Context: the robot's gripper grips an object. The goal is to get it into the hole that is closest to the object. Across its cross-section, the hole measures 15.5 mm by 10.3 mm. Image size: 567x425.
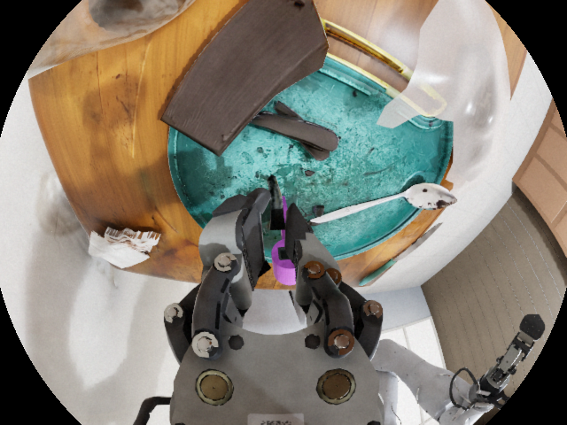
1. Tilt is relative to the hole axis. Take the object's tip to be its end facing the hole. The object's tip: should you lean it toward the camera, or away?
away
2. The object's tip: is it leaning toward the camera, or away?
toward
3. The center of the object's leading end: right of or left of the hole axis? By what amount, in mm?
Left, 8.7 mm
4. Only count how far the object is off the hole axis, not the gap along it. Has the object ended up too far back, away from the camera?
No
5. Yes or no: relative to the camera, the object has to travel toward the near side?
No
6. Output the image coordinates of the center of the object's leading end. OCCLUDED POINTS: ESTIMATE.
(277, 228)
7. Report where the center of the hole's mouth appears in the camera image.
(290, 252)
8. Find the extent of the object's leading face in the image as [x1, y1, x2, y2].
[269, 225, 285, 231]
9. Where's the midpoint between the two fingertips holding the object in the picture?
(276, 213)
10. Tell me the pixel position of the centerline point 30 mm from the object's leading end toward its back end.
(274, 190)
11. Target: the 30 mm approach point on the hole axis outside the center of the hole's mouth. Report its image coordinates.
(290, 228)
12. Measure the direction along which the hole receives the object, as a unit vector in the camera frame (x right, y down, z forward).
[0.02, 0.70, 0.71]
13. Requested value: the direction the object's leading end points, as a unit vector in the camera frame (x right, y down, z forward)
[0.05, 0.78, 0.62]
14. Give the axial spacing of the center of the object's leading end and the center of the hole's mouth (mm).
33.1 mm
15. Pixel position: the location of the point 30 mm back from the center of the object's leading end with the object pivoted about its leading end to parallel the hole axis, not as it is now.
(275, 194)
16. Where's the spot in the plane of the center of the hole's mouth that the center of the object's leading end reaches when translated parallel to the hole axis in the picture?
(279, 255)
